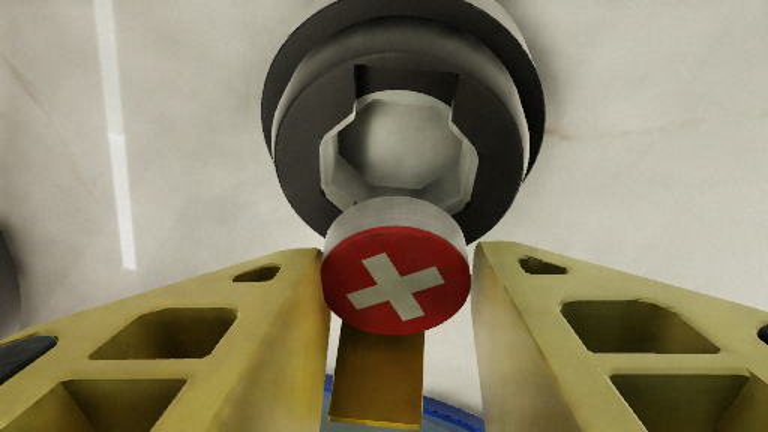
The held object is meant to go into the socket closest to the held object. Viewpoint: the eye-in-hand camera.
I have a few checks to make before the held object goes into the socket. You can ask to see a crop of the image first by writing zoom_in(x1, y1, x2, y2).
zoom_in(230, 0, 610, 380)
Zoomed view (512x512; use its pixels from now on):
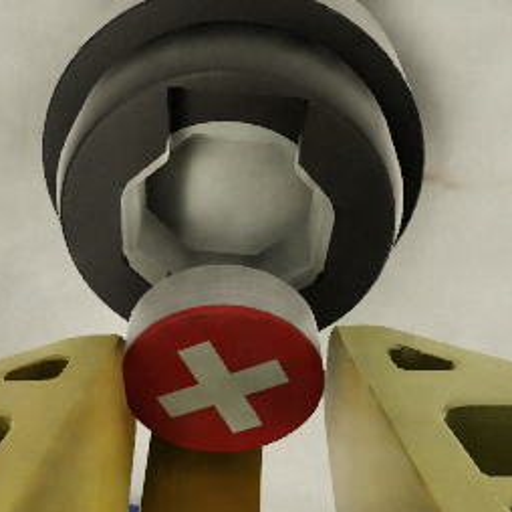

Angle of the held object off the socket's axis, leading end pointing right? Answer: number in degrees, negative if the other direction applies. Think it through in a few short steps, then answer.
Leading end at [222, 338]
10 mm back along its center line: [221, 404]
If it were straight, that would be at [216, 405]
The difference has a component of 5.0 px right
At about 9.55 px/mm, that's 5.0 / 9.55 = 0.5 mm
Its rear end leans asin(0.5 / 10) = 3° that way, so its leading end points left
Answer: -3

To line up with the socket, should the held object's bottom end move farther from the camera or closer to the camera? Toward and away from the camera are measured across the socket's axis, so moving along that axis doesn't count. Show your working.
Leading end at [222, 338], socket at [225, 223]
Gap along the axis ≈ 11.6 mm
Pushed straight in, it lands at [226, 275]
Its miss has a component of 52.4 px farther from the camera
Scale that way ≈ 6.4 px/mm
Offset = 52.4 / 6.4 = 8.2 mm
Answer: Closer

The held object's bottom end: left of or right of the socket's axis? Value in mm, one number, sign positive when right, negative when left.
+0.7

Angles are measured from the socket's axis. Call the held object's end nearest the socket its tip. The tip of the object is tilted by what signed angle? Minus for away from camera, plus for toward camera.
-2°

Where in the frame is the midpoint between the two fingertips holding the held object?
[222, 362]

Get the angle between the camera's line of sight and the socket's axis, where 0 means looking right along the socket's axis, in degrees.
34°

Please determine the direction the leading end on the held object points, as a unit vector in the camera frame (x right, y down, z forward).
[0.02, -0.62, 0.78]

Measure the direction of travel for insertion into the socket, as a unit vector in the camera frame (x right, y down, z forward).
[0.07, -0.64, 0.76]

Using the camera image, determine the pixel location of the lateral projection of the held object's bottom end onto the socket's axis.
[220, 284]
